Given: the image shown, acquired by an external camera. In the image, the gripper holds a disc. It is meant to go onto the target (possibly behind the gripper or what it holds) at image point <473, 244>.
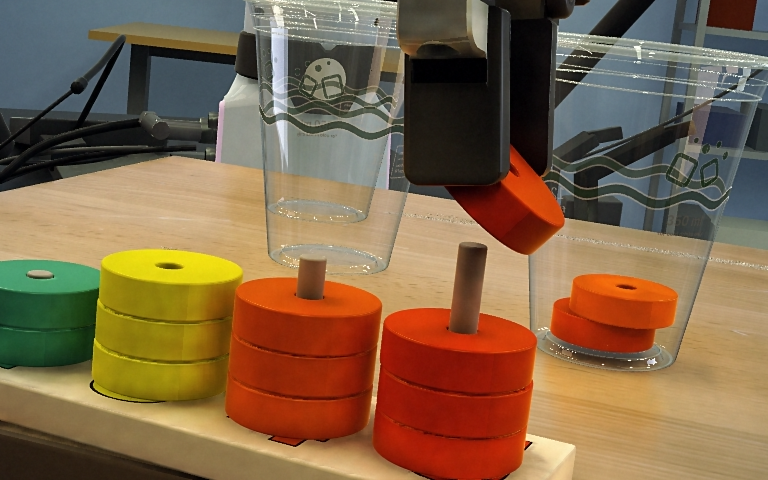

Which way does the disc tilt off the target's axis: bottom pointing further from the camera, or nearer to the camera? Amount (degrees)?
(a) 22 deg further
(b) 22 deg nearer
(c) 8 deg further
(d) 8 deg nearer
c
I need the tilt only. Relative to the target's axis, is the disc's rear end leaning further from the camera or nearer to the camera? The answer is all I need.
nearer
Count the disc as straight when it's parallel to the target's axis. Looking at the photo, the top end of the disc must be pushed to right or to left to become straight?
left
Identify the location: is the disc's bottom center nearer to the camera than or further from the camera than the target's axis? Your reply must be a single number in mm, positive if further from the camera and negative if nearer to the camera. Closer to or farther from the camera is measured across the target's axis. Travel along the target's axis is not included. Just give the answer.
-7.8
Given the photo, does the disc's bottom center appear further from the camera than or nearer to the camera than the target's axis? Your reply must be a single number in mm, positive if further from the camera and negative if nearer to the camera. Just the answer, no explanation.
-7.8
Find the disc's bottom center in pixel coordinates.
(476, 194)
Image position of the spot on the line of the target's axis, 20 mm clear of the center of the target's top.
(483, 160)
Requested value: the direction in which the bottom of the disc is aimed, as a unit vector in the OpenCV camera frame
[-0.69, 0.65, 0.31]
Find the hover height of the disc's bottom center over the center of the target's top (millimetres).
13.0
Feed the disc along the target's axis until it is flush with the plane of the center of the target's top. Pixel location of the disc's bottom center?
(469, 250)
